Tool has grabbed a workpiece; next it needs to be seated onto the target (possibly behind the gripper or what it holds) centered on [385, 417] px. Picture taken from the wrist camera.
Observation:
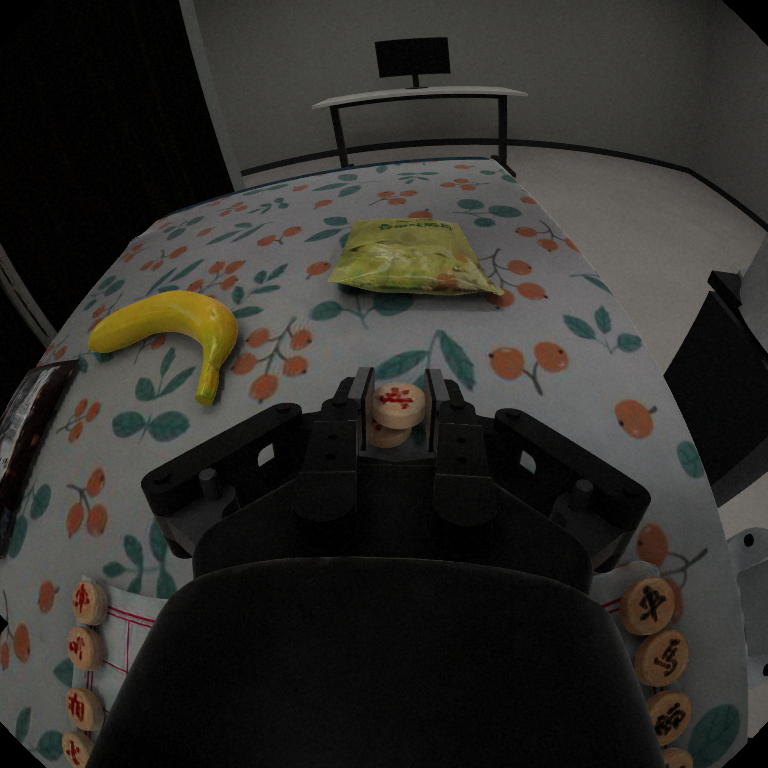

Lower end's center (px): (398, 413)
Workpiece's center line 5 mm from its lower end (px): (398, 404)
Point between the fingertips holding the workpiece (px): (399, 393)
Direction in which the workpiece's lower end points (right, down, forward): [0.01, 0.83, 0.56]
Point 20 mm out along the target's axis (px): (380, 391)
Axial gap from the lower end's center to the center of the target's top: 6.5 mm
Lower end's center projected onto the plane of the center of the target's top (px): (399, 420)

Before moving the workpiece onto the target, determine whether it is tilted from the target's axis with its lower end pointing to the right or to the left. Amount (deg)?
Left, 8°

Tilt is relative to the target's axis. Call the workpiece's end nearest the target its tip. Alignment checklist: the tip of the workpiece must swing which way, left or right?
right

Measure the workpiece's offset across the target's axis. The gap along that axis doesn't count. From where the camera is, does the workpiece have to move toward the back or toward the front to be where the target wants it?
back

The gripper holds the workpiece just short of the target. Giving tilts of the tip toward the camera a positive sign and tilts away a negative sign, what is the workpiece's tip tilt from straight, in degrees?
+15°

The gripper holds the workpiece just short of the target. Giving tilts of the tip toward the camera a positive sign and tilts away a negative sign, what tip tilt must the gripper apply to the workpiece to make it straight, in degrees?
-15°
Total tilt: 17°
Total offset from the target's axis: 7.3 mm
